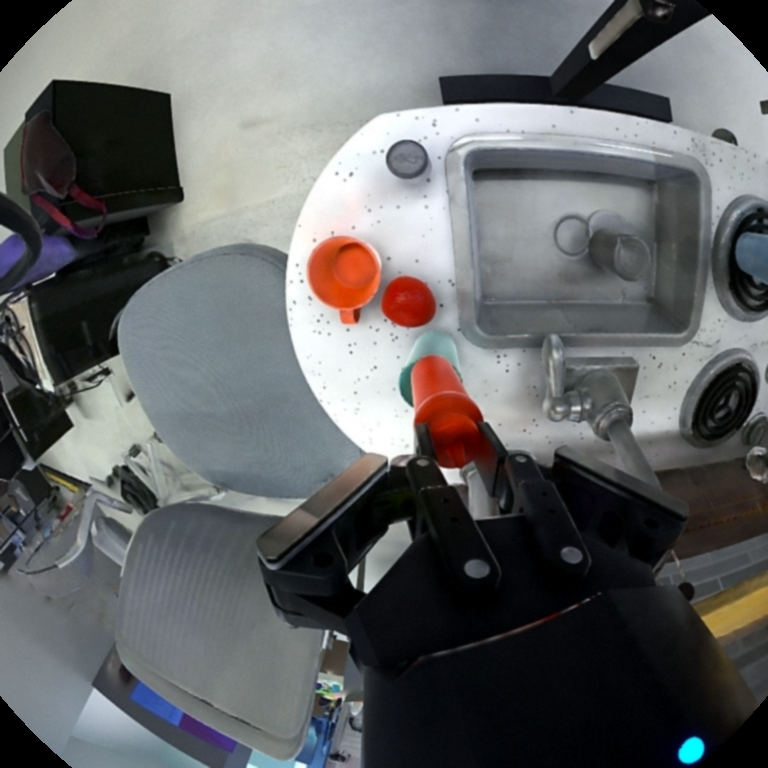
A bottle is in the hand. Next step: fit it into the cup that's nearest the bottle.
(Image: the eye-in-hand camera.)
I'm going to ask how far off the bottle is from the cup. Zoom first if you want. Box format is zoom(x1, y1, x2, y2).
zoom(300, 270, 530, 500)
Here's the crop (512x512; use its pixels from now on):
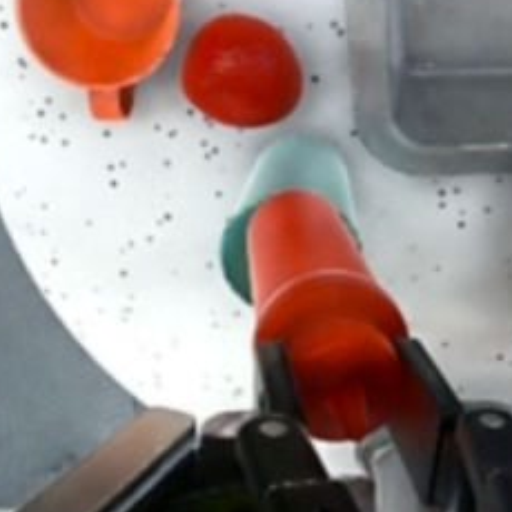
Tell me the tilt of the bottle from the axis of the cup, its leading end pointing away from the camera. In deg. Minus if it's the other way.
7
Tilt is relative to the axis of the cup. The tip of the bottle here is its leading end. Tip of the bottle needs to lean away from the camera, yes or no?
No
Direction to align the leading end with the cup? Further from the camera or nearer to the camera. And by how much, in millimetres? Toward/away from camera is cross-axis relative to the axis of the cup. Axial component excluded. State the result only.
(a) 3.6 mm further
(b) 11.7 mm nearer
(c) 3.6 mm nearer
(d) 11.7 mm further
d
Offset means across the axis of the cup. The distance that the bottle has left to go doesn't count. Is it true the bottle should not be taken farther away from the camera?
No
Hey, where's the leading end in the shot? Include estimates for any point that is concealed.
(294, 234)
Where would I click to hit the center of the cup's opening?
(290, 259)
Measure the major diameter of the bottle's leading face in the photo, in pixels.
96 px
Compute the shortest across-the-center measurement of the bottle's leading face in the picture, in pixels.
88 px
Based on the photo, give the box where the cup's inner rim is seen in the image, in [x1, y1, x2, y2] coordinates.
[222, 198, 358, 316]
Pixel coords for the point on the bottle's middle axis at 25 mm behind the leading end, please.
(305, 267)
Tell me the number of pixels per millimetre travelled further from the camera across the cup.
2.6
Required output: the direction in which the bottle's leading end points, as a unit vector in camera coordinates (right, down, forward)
[0.01, -0.41, 0.91]
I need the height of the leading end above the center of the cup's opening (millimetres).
3.8 mm
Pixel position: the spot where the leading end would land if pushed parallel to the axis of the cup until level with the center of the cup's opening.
(295, 228)
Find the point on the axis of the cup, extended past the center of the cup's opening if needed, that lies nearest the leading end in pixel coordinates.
(289, 265)
